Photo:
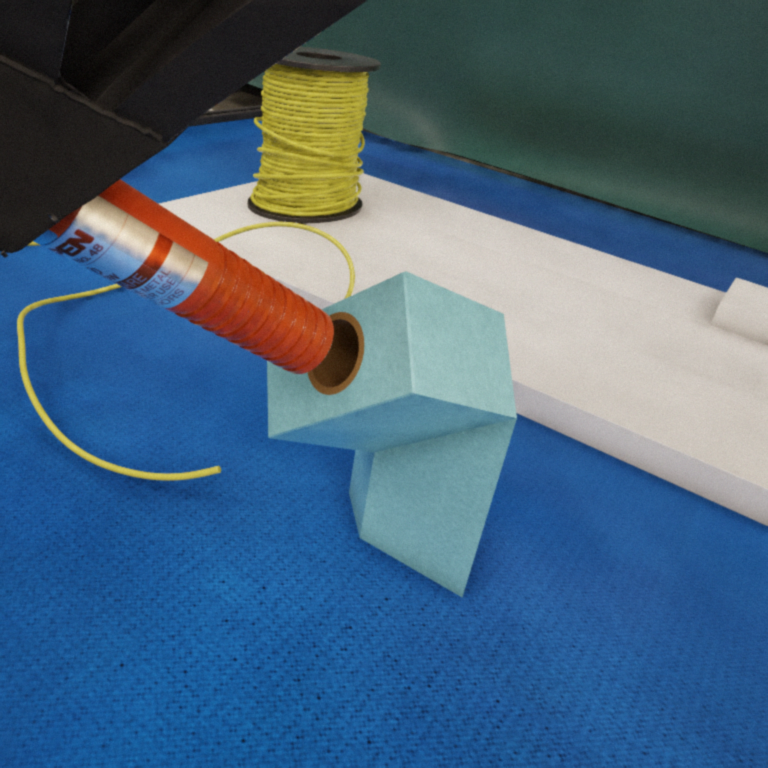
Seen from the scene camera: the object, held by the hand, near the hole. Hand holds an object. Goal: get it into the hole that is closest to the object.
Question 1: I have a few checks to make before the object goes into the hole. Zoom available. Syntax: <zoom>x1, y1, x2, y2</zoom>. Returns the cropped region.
<zoom>60, 110, 450, 500</zoom>
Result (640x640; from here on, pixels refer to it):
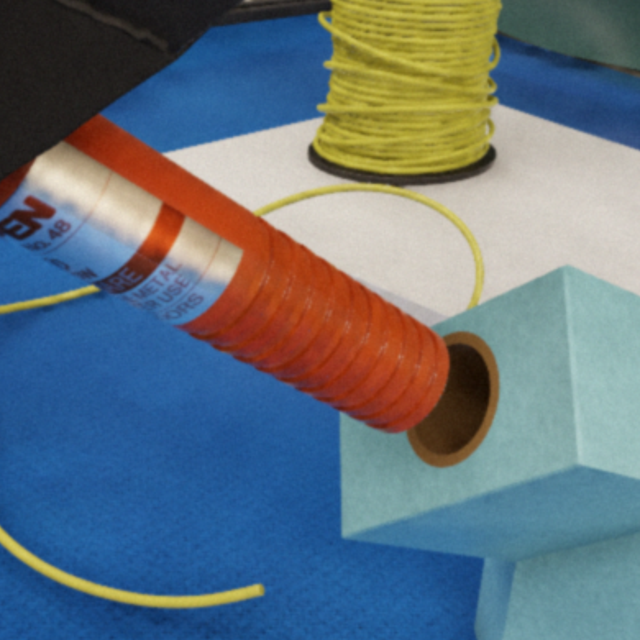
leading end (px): (408, 382)
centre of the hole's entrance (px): (449, 399)
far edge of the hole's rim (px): (415, 389)
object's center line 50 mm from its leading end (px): (122, 216)
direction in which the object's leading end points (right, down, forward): [0.57, 0.33, 0.75]
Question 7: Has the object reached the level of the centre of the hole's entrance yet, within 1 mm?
no
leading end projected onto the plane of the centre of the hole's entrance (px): (460, 396)
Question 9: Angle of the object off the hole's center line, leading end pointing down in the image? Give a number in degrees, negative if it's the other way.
11
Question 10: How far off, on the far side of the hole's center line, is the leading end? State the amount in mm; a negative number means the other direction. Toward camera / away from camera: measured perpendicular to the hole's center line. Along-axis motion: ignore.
-2.4
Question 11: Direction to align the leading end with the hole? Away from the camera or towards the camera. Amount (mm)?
away, 2.4 mm
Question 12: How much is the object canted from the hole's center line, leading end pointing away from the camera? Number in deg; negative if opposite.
4
